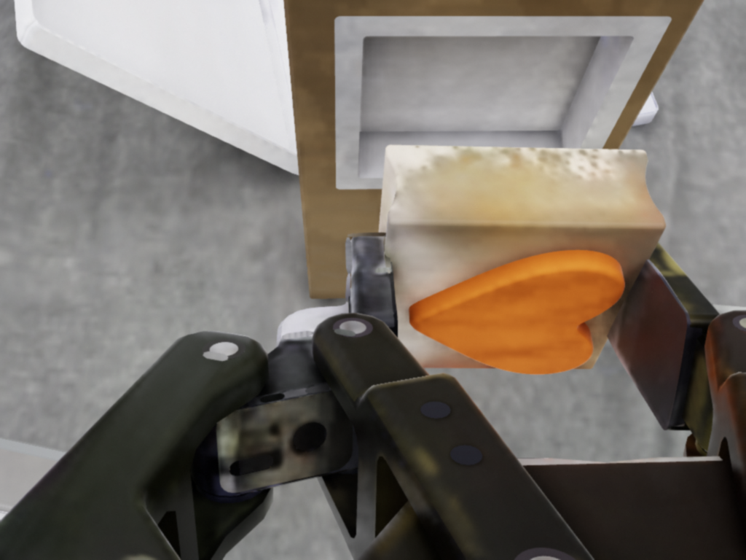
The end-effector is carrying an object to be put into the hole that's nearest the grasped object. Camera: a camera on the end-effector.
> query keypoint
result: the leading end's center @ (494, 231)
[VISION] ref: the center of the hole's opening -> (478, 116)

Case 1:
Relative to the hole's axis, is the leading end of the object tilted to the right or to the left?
left
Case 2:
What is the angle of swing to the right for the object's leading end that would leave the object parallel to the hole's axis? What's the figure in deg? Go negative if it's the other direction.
2
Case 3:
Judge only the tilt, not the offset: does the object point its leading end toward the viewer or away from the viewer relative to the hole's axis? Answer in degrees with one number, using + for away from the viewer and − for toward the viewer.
13
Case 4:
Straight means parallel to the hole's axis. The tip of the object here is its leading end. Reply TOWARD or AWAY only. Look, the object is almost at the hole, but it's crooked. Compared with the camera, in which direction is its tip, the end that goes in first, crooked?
AWAY
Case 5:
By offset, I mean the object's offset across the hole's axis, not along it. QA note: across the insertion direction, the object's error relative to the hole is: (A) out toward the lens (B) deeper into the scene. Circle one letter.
A
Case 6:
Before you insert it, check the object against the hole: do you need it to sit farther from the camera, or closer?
Farther
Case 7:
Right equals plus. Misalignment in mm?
1 mm
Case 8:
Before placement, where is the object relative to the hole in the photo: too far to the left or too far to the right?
It's too far to the right.
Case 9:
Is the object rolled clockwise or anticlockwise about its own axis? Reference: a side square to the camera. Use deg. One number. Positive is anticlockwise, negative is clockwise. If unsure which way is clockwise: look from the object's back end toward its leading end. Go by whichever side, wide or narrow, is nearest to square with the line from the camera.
-14
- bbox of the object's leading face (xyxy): [372, 142, 646, 300]
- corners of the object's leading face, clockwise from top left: (385, 142), (646, 147), (579, 300), (372, 298)
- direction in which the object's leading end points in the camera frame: [-0.02, -0.82, 0.58]
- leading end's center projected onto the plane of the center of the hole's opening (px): (483, 113)
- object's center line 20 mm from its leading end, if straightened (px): (503, 322)
